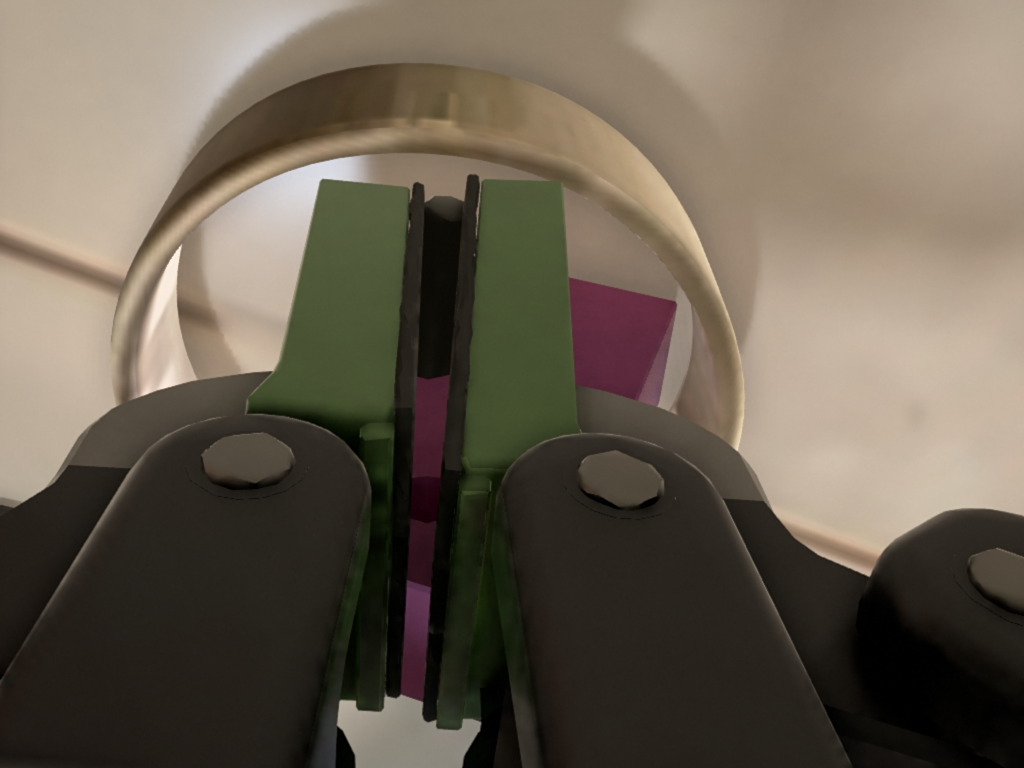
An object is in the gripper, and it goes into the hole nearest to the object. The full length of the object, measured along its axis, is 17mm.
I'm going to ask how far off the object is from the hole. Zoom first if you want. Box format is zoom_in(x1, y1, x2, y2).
zoom_in(180, 130, 720, 670)
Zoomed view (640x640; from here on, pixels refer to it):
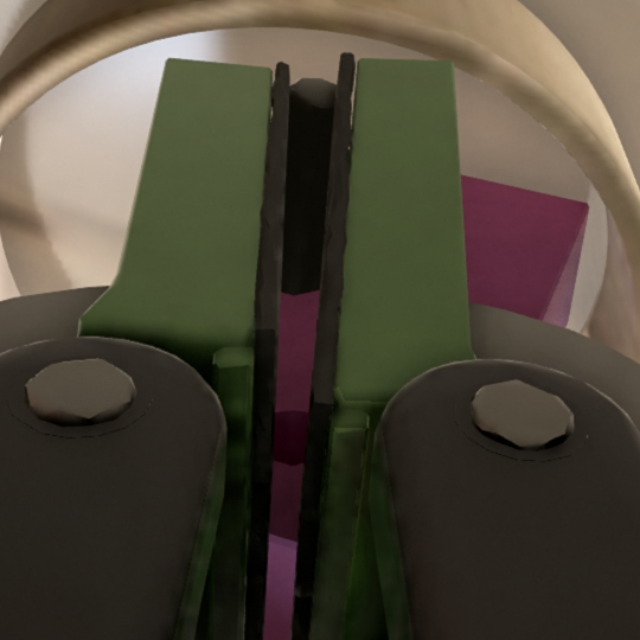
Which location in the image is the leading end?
(293, 276)
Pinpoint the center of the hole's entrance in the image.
(292, 434)
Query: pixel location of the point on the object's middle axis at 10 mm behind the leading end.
(308, 169)
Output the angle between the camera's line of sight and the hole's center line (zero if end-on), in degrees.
47
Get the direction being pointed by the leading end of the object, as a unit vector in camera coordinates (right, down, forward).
[-0.17, 0.80, 0.58]
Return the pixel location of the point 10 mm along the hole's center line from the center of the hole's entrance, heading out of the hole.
(293, 342)
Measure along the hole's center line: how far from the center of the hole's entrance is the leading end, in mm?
13.6 mm
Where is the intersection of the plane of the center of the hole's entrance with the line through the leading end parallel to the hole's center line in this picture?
(291, 404)
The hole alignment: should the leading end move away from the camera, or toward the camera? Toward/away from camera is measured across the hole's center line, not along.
Toward
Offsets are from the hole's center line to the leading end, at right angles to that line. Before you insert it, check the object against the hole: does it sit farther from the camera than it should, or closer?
Farther
